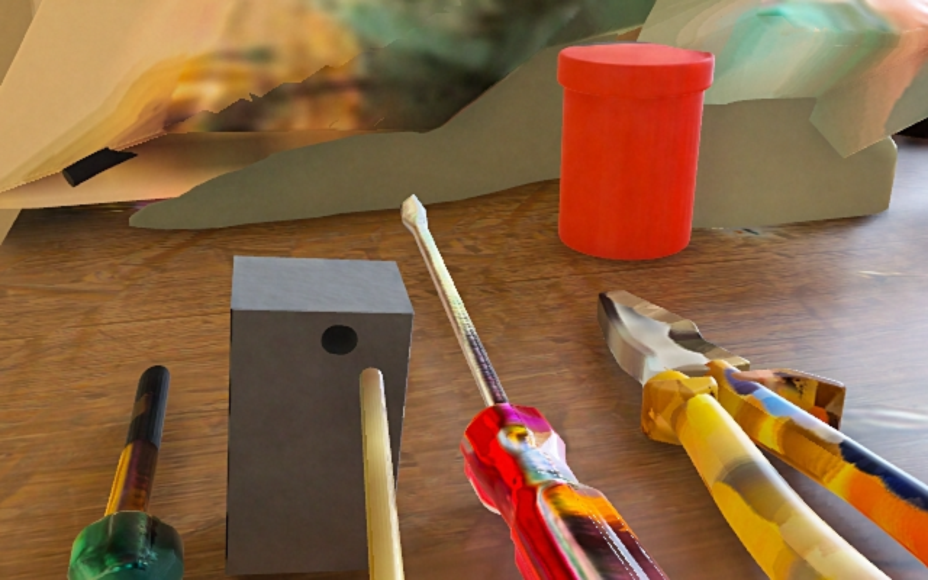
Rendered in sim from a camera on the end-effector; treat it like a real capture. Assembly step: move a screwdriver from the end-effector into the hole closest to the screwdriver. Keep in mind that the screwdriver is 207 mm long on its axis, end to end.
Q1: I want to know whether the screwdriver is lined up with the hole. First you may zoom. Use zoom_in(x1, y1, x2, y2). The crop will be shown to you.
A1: zoom_in(250, 240, 440, 430)
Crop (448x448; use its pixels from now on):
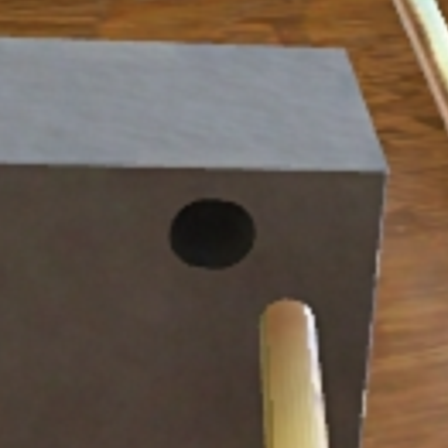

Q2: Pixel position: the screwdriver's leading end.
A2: [287, 322]

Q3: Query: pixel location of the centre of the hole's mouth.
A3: [212, 234]

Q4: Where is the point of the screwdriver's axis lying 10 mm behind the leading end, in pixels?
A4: [285, 375]

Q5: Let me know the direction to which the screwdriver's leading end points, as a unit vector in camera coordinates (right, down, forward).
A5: [-0.07, -0.33, 0.94]

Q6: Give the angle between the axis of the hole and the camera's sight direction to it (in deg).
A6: 26

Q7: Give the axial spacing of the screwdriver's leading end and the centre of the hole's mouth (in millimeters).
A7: 22.8

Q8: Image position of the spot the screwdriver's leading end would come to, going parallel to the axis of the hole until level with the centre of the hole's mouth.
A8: [260, 205]

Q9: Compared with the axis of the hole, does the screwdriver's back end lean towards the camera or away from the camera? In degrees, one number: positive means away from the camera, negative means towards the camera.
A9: -5

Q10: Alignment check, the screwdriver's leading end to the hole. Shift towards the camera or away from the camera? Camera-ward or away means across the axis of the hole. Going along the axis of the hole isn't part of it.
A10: away

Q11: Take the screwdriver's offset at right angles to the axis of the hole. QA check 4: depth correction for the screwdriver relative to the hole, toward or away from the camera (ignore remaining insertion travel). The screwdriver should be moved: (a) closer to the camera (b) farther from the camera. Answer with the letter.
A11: b

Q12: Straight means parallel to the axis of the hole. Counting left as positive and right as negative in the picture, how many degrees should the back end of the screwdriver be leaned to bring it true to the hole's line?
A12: -6°

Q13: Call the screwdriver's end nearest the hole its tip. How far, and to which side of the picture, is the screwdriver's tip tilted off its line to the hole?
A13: 6° to the right
